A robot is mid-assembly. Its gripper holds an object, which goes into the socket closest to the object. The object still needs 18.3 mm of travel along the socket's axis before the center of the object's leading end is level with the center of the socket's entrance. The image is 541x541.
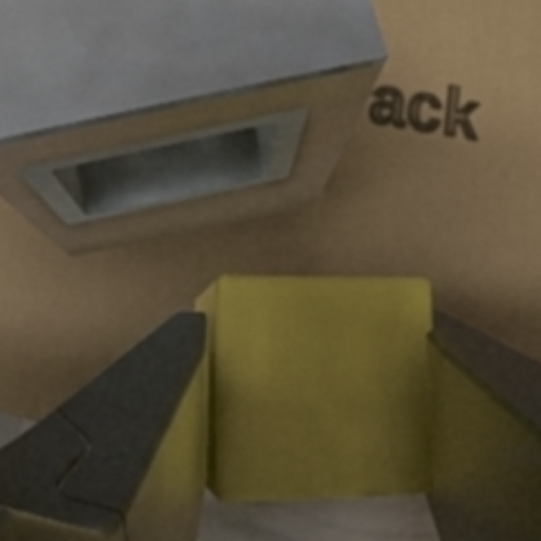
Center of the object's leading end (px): (303, 288)
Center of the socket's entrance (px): (171, 174)
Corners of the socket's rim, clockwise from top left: (49, 170), (279, 121), (267, 176), (86, 216)
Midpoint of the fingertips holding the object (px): (291, 351)
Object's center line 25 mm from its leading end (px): (304, 484)
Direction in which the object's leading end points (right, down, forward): [0.00, -0.96, 0.28]
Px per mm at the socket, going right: 7.6
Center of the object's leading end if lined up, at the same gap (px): (201, 311)
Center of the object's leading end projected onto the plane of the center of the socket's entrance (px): (270, 152)
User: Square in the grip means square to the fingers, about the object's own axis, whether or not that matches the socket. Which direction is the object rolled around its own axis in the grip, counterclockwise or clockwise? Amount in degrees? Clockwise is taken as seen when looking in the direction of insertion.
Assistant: Clockwise, 8 degrees
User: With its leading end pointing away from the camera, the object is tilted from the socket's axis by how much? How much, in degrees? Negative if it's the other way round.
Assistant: 1
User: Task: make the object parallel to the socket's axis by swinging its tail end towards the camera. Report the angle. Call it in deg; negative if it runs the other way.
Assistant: -1
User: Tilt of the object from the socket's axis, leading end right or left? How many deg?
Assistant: Right, 13 degrees
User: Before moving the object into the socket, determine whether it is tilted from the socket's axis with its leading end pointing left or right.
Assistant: Right
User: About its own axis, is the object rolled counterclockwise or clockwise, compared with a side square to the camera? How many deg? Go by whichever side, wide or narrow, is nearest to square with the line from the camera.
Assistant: Clockwise, 13 degrees
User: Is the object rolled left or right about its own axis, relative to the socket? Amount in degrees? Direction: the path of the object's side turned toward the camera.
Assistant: Right, 7 degrees
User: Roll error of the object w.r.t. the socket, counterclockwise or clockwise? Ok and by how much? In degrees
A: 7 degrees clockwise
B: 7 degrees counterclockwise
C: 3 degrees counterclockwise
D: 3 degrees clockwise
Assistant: A
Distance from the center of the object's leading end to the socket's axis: 13.3 mm
